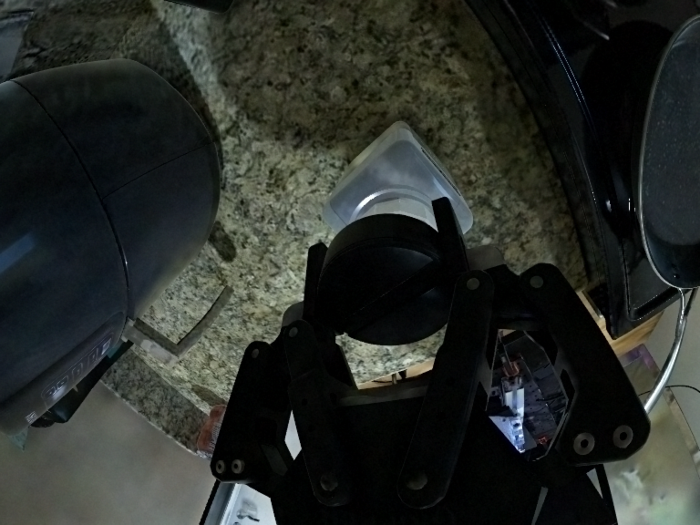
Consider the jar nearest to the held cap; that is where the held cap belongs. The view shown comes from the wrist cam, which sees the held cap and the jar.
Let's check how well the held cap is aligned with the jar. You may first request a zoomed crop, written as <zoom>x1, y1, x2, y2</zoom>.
<zoom>290, 180, 510, 400</zoom>
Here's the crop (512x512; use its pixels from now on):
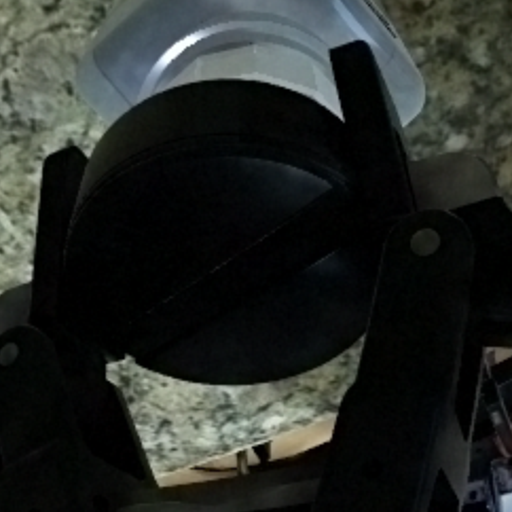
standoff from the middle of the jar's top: 17 mm
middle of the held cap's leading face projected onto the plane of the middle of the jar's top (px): (232, 160)
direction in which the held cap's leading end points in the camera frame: [0.10, -0.61, 0.78]
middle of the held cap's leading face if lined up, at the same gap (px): (250, 229)
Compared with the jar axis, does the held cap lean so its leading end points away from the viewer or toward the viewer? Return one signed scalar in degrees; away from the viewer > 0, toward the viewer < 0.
-7
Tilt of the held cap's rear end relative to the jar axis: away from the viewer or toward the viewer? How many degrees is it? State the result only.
away, 7 deg
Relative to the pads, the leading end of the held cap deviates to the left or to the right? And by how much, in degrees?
left, 2 deg
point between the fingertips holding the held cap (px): (216, 120)
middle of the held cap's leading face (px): (229, 207)
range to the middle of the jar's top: 14.7 cm
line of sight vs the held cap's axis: 39 deg
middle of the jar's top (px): (251, 181)
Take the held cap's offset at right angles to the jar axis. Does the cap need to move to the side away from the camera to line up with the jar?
Yes
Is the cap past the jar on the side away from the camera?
No
